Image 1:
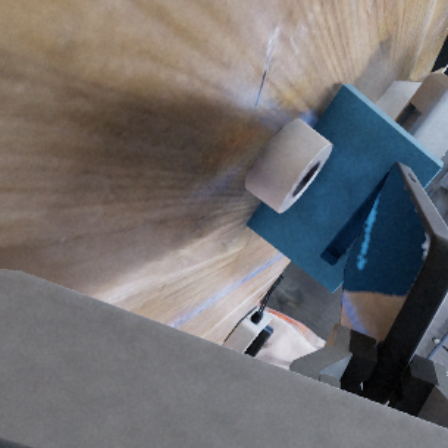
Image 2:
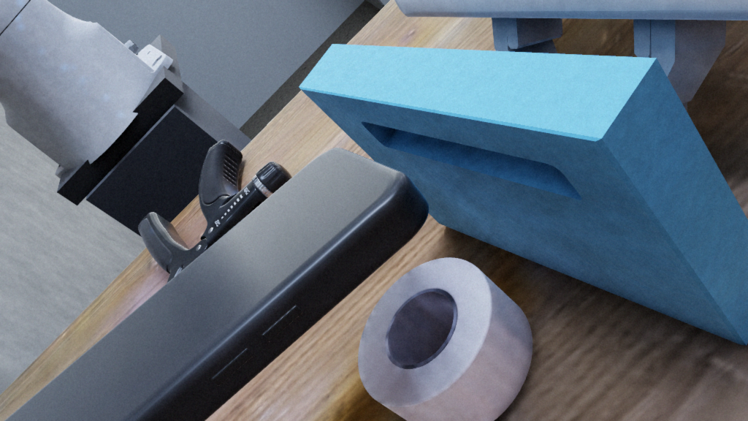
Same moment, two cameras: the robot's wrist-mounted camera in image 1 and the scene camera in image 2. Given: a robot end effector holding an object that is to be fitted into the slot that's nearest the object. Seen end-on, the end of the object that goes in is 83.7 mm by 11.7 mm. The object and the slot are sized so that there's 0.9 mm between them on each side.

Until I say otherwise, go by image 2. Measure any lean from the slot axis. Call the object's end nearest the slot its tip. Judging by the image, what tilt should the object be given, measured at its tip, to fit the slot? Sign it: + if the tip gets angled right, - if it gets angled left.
-13°
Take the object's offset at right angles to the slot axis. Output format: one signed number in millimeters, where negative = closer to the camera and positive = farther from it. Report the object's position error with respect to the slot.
8.8
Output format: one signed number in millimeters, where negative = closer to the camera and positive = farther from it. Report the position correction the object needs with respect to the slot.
-8.8
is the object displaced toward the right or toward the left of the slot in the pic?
toward the left
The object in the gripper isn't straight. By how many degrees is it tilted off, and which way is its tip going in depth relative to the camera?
3°, tip toward the camera
